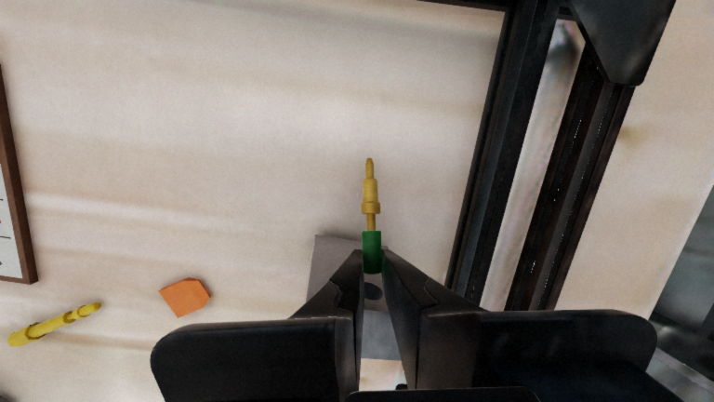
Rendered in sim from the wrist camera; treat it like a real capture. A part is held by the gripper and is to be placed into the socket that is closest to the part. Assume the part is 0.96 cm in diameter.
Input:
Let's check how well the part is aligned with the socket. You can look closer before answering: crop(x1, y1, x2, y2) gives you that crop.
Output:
crop(310, 190, 450, 330)
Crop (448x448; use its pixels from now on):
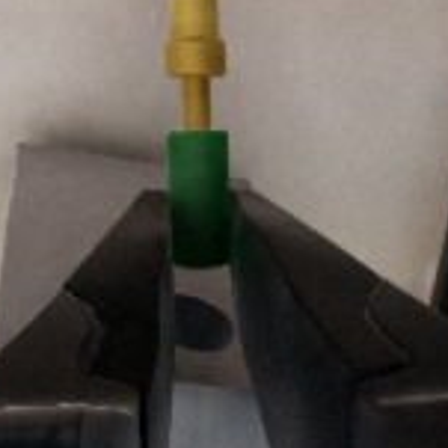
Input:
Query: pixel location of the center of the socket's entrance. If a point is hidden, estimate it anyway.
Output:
(191, 321)
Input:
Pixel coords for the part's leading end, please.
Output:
(200, 261)
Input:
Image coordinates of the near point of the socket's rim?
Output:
(184, 347)
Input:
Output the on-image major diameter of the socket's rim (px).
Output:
89
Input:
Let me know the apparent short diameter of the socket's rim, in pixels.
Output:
51
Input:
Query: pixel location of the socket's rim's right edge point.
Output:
(234, 336)
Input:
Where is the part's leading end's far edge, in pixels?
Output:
(204, 254)
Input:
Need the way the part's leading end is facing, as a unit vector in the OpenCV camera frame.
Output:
[0.02, 1.00, -0.07]
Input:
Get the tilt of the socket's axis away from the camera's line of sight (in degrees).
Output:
56.8
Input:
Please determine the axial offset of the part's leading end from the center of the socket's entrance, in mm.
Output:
12
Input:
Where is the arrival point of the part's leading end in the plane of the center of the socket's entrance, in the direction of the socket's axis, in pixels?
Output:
(181, 328)
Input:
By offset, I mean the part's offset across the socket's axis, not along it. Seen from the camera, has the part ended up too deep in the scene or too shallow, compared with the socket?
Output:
Too shallow
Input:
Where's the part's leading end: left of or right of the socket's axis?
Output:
Left
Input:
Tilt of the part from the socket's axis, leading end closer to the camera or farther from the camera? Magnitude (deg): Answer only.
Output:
14.2° closer
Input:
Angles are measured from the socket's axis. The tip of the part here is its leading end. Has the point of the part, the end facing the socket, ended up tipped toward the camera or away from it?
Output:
Toward the camera
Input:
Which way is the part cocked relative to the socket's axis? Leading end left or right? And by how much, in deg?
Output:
17.2° right
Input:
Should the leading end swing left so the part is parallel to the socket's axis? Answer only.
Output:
Yes
